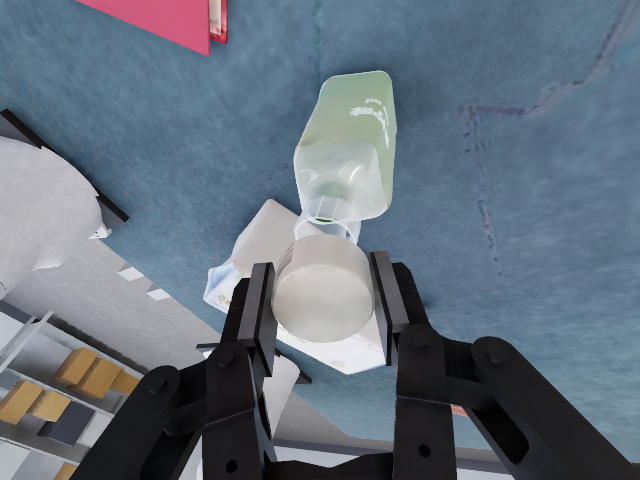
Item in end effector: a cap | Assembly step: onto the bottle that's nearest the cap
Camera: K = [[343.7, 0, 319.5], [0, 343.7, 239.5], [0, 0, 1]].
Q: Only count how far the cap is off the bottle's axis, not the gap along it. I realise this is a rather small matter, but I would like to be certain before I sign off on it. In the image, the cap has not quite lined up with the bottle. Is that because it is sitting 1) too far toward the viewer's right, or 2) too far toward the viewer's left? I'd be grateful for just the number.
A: 1

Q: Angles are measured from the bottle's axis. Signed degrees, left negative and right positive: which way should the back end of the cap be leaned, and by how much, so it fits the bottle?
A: -8.6°

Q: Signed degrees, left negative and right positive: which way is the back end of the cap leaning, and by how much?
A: +8.6°

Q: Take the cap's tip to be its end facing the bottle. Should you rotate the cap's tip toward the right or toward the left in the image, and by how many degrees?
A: Toward the right, 8.6°

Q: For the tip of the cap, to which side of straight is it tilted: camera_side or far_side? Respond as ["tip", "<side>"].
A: ["tip", "far_side"]

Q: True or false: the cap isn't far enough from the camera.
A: True

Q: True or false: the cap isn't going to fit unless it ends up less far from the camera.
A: False
